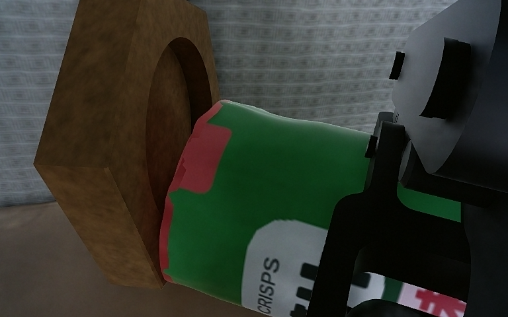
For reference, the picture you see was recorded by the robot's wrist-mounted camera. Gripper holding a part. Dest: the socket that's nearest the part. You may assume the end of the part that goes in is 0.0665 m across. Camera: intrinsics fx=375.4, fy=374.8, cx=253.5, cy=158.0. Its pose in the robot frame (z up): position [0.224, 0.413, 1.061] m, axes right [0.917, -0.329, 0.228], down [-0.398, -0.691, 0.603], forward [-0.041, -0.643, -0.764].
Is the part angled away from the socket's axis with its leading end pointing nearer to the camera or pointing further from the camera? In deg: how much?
further, 3 degrees
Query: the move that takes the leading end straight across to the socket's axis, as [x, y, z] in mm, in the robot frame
[9.0, 11.8, -13.6]
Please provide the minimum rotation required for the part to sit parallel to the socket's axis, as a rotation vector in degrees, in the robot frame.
[0, 10, 7]
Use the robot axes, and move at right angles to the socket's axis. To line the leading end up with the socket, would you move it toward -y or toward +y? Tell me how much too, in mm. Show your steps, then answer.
Move toward the bottom of the picture ≈ -20.0 mm, along [-0.44, -0.67, 0.60]
Move further from the camera ≈ 2.2 mm, along [0.10, -0.70, -0.70]
y: -20.0 × -0.67 + 2.2 × -0.7 = 11.9 mm
Final answer: +y, 11.9 mm
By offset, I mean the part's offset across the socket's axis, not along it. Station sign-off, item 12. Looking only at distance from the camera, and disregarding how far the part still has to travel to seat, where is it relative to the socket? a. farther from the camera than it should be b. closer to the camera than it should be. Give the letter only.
b
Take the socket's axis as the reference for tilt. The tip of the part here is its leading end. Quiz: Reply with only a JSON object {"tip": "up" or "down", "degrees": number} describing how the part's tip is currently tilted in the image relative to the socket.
{"tip": "up", "degrees": 12}
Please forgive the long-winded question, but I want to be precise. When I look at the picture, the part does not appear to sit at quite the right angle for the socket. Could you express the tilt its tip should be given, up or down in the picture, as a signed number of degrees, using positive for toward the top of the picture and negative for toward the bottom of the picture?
-12°
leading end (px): x=203, y=189
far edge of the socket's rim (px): x=213, y=140
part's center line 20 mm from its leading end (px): x=255, y=204
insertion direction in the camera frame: [-0.98, -0.04, 0.17]
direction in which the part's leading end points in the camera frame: [-0.95, -0.25, 0.21]
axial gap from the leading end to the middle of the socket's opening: 7.9 mm
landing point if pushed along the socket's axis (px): x=182, y=188
